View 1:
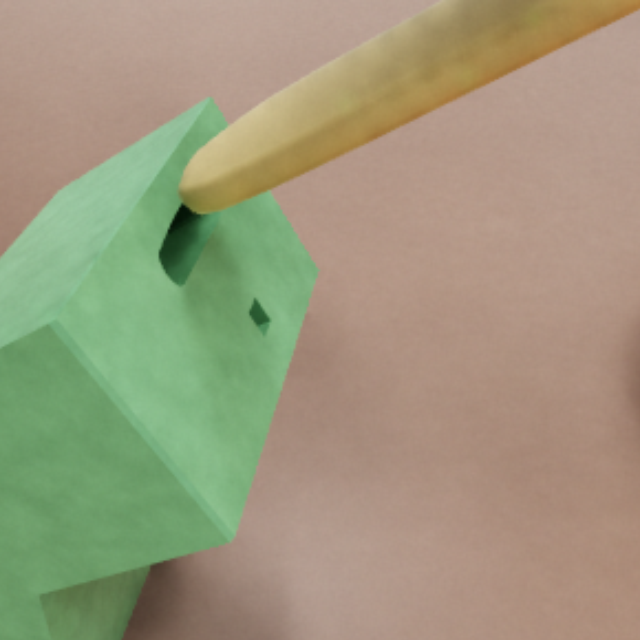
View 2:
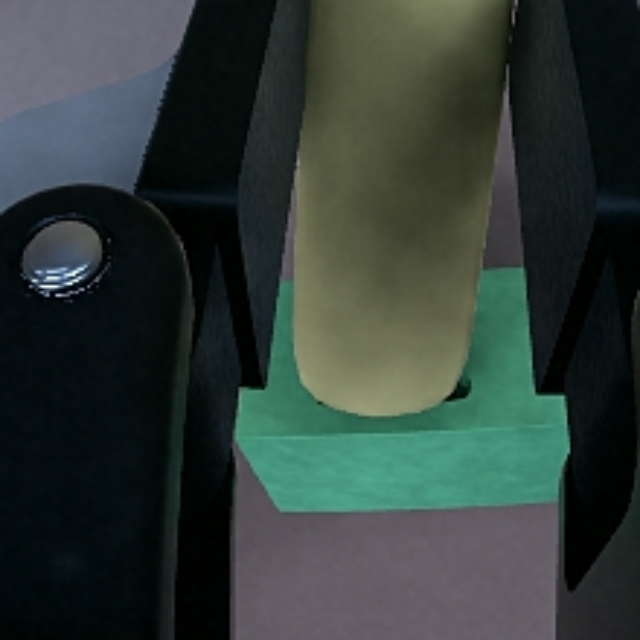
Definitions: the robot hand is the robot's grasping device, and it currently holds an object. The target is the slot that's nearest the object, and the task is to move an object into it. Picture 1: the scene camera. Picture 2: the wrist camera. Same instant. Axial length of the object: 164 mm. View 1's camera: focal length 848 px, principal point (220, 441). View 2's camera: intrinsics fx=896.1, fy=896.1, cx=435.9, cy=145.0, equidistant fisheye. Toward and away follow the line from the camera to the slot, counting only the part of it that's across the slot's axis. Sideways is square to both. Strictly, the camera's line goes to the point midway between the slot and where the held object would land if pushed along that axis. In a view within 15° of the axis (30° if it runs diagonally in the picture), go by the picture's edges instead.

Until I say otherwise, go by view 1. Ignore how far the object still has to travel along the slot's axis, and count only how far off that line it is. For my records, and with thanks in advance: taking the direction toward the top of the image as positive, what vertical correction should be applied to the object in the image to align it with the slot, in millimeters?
-5 mm
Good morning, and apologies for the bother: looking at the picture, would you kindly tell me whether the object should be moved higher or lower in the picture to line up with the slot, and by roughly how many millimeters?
Lower, by 5 mm
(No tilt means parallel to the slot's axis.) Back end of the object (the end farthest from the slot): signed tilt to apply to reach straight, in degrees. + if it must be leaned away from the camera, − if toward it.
11°
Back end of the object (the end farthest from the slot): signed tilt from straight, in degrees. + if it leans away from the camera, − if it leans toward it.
-11°
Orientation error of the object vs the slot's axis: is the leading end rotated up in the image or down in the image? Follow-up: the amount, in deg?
2° up
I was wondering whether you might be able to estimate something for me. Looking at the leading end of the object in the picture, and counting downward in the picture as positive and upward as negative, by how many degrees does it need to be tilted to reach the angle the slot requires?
+2°
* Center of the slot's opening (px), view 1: (195, 221)
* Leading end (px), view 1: (194, 174)
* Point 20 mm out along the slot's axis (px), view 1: (333, 147)
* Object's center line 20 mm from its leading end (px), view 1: (326, 105)
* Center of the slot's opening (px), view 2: (392, 391)
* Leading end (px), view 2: (375, 409)
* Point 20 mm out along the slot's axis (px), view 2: (373, 321)
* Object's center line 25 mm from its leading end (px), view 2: (383, 322)
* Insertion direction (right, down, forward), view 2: [0.10, 0.71, 0.70]
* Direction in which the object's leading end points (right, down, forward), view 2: [-0.10, 0.70, 0.71]
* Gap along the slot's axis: 0.003 m
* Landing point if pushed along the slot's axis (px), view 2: (378, 417)
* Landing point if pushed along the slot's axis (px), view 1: (178, 183)
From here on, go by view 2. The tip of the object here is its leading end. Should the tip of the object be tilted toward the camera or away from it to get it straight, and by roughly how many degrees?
Toward the camera, 4°
